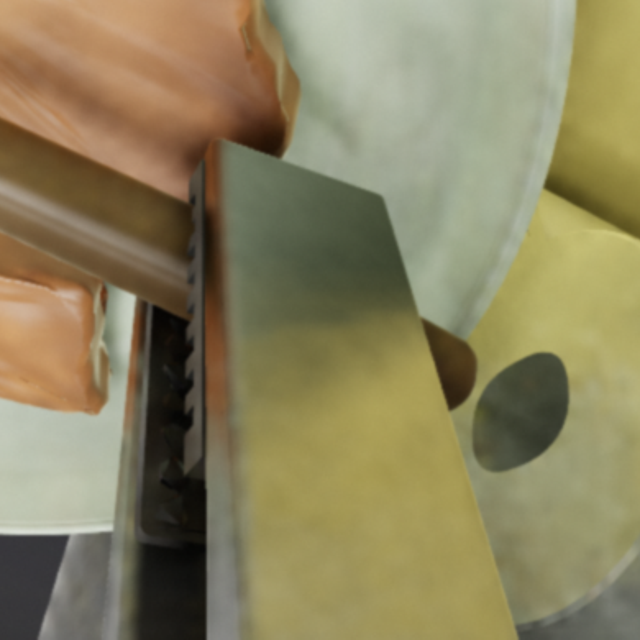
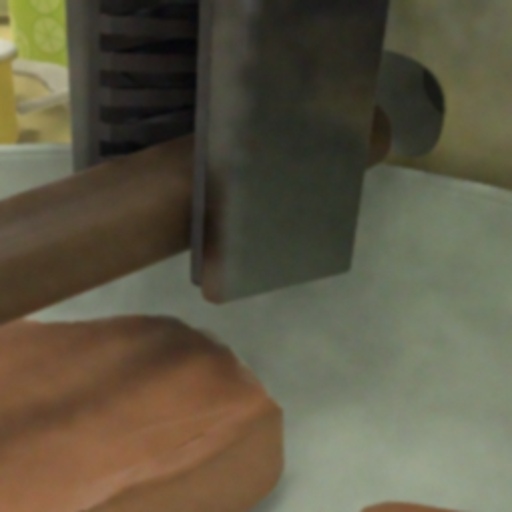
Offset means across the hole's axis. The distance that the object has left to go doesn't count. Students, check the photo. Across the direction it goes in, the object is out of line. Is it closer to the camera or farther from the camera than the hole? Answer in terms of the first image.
Farther
